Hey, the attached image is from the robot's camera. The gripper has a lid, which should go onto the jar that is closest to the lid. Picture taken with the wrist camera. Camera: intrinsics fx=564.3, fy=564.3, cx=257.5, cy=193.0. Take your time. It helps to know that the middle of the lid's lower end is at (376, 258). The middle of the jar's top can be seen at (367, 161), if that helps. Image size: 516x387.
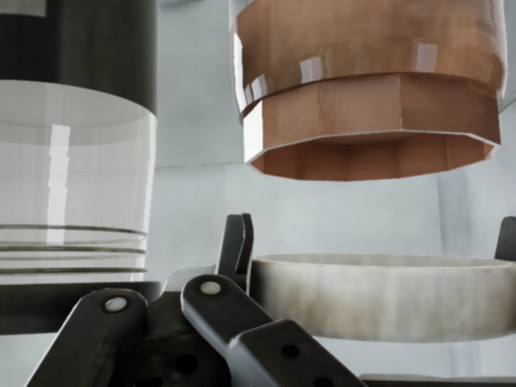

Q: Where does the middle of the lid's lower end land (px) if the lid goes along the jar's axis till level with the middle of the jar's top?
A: (371, 164)

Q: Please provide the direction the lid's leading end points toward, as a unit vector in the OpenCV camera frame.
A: [0.01, -1.00, 0.06]

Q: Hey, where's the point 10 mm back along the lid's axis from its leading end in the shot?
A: (376, 295)

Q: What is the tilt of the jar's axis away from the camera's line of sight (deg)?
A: 79°

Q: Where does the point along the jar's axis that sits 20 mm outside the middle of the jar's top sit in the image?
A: (371, 234)

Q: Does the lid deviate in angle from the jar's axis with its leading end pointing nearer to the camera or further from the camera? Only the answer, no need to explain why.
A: nearer

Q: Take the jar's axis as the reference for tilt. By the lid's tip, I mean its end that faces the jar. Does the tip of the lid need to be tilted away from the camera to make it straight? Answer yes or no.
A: yes

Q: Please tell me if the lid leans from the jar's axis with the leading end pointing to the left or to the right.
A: right

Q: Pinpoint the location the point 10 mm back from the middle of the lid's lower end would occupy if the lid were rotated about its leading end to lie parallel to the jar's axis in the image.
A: (378, 295)

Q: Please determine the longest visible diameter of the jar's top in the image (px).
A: 252 px

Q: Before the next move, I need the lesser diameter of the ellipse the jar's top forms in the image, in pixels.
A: 49 px

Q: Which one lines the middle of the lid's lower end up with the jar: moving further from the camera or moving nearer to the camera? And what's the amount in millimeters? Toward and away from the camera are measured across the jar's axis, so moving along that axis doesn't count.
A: nearer, 4.9 mm

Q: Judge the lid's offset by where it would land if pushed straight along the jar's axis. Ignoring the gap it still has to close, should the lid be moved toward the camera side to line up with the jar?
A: Yes
